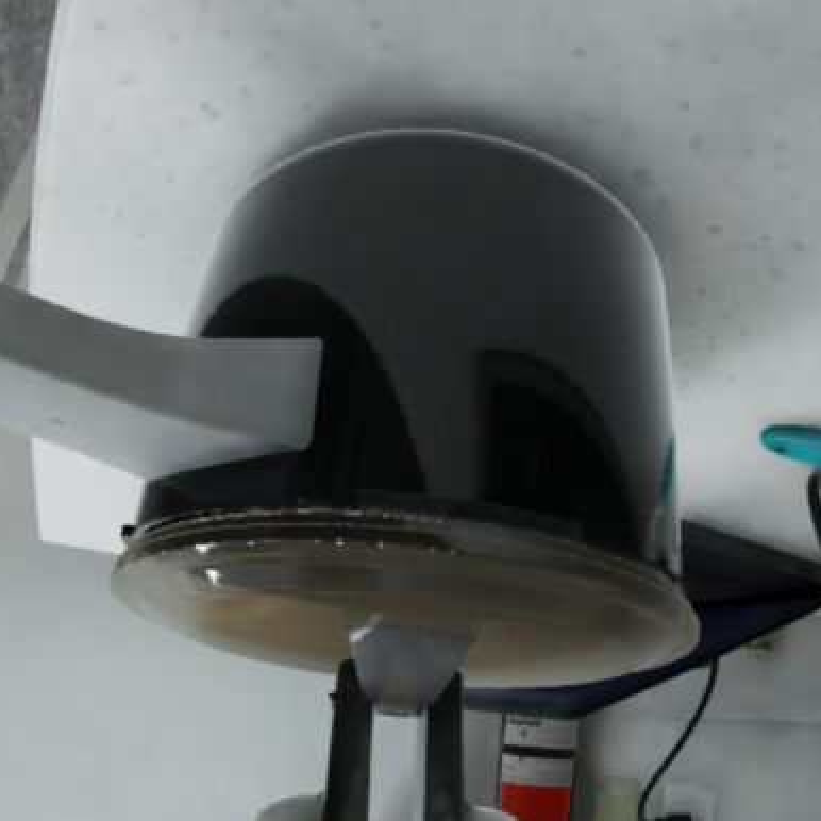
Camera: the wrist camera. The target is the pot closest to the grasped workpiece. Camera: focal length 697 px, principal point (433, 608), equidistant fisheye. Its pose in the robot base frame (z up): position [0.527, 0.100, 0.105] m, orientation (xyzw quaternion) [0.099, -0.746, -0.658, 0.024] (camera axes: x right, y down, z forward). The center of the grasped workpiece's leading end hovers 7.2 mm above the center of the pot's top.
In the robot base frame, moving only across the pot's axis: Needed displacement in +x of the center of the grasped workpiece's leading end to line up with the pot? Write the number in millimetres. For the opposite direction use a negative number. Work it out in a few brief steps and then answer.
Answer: Move right ≈ -0.4 mm, along [-0.99, -0.12, 0.00]
Move away from the camera ≈ 8.6 mm, along [-0.12, 0.99, 0.00]
x: -0.4 × -0.99 + 8.6 × -0.12 = -0.6 mm
So: -0.6

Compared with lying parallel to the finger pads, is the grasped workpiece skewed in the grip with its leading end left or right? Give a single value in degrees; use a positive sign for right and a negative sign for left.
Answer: 2

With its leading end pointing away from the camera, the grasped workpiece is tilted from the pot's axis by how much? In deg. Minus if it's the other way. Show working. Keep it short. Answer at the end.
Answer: If it were straight, the grasped workpiece would be seen about 83° from end-on
It's seen about 77° from end-on
Its tail end leans 83 - 77 = 6° towards the camera, so its leading end points away from the camera
So: 6

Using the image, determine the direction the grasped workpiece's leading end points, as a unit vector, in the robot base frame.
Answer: [0.00, 0.10, -0.99]

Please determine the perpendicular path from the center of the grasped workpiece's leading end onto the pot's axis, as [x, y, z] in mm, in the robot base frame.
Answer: [-0.6, 8.6, 0.0]

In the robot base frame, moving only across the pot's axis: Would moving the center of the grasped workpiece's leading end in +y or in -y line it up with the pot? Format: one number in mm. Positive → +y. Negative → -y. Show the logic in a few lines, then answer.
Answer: Move right ≈ -0.4 mm, along [-0.99, -0.12, 0.00]
Move away from the camera ≈ 8.6 mm, along [-0.12, 0.99, 0.00]
y: -0.4 × -0.12 + 8.6 × 0.99 = 8.6 mm
So: 8.6

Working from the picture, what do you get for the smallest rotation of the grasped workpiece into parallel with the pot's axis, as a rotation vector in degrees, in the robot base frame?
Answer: [-6, 0, 0]

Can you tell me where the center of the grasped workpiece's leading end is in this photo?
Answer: (403, 612)

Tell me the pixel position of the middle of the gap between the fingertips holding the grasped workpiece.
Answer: (396, 682)

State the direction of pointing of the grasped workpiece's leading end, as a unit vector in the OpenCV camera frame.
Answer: [0.08, -0.97, 0.23]

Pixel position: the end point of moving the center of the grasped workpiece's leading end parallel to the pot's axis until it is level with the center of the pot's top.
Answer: (407, 576)

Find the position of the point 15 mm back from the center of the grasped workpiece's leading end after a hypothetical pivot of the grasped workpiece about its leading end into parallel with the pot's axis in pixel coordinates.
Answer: (396, 688)
